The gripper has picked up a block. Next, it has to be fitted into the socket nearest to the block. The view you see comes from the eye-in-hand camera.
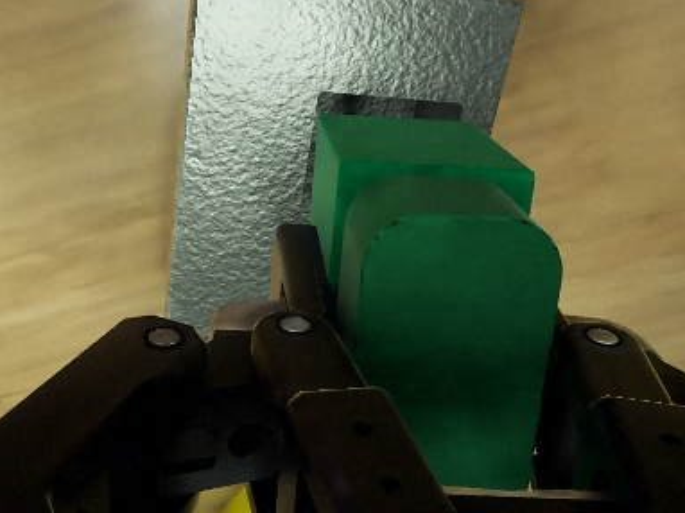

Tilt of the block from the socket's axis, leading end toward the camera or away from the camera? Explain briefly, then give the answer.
If it were straight, the block would be seen about 35° from end-on
It's seen about 23° from end-on
Its back end leans 35 - 23 = 12° toward the camera, so its leading end points away from the camera
Final answer: Away

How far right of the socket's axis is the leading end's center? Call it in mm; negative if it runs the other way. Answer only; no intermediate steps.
0.0

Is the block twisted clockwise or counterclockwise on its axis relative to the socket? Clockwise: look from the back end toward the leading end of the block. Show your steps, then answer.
Across its leading end, its midline runs from (306,262) to (455,270)
Matched to the socket, that would run from (306,259) to (454,273)
So it's rolled about 3° counterclockwise
Final answer: Counterclockwise

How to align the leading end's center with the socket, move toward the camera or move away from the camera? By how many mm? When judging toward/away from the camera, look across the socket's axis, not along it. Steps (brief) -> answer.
Leading end at (380,266), socket at (366,224)
Gap along the axis ≈ 24.4 mm
Pushed straight in, it lands at (361,209)
Its miss has a component of 16.5 px toward the camera
Scale that way ≈ 3.66 px/mm
Offset = 16.5 / 3.66 = 4.5 mm
Final answer: Away, 4.5 mm

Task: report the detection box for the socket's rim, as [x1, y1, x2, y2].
[280, 91, 464, 339]

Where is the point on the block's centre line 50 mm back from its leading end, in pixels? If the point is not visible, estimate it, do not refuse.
(432,385)

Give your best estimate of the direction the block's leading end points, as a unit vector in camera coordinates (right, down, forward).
[-0.02, -0.26, 0.97]

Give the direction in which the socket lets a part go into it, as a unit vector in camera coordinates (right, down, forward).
[-0.06, -0.44, 0.89]

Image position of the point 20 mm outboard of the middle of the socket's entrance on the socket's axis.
(382,271)

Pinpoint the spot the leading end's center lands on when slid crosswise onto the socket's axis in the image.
(386,283)

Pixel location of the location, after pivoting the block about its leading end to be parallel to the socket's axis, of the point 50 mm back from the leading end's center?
(440,439)
